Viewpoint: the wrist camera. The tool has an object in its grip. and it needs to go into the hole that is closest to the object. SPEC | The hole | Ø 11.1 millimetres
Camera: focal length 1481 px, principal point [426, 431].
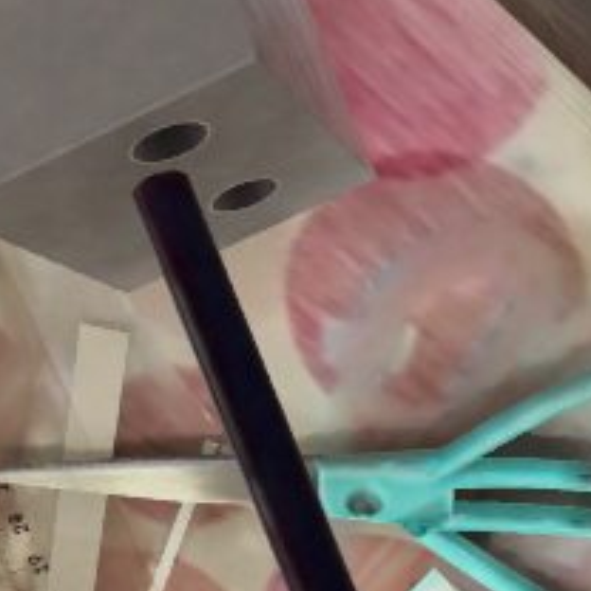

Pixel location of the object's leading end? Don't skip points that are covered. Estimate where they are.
[158, 183]

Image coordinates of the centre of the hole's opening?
[170, 142]

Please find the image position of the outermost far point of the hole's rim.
[175, 157]

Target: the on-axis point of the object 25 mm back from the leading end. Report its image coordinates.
[224, 346]

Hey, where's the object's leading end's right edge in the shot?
[187, 172]

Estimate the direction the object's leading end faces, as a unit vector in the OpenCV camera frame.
[-0.38, -0.90, 0.18]

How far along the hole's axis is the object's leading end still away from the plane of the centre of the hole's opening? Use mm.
5.8 mm

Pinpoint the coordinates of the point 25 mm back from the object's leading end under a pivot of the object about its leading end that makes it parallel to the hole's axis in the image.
[220, 349]

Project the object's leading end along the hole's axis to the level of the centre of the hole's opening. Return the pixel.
[144, 145]

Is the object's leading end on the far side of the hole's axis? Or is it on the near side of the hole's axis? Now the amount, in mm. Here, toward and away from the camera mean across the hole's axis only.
1.8 mm to the near side

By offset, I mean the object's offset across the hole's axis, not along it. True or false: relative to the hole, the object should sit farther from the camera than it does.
True
